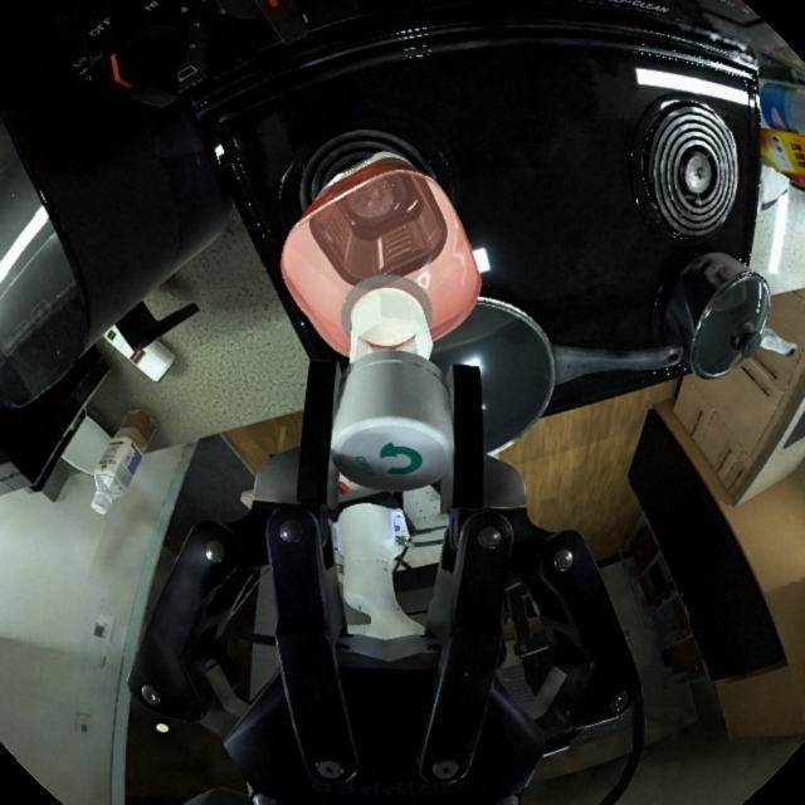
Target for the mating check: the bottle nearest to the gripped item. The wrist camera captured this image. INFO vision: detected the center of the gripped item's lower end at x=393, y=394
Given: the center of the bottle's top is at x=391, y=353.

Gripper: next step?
Tilt the gripped item's tail end 4.5 degrees right and 3.8 degrees towards the camera, pivoting on its leading end. Move the gripped item 4.0 mm towards the camera. Then push it straight on.

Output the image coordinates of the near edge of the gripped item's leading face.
x=389, y=349

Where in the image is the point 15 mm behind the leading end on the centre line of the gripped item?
x=392, y=435

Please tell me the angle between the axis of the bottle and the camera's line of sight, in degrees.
33.3

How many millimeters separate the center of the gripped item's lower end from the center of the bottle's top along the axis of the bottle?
14.9 mm

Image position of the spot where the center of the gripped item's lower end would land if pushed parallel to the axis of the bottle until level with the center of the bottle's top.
x=391, y=364

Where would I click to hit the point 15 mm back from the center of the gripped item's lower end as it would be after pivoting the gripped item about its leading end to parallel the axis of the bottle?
x=397, y=432
